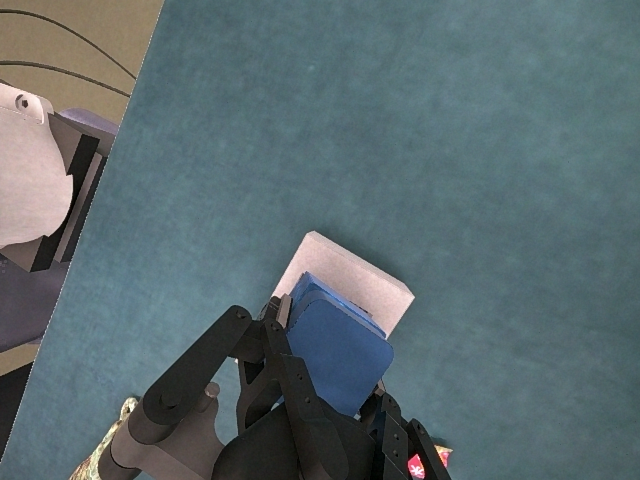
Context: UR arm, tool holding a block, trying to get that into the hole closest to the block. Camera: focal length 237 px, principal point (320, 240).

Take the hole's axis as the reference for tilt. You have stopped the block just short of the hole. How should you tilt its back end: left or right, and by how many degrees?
Left, 15°

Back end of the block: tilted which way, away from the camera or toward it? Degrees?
Toward the camera, 7°

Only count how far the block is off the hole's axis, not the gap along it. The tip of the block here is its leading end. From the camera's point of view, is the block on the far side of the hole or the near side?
The near side

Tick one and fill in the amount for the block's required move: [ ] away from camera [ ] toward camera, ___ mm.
Away from camera, 7.8 mm

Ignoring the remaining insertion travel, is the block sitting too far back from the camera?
No.

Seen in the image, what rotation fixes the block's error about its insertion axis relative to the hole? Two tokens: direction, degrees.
anticlockwise 7
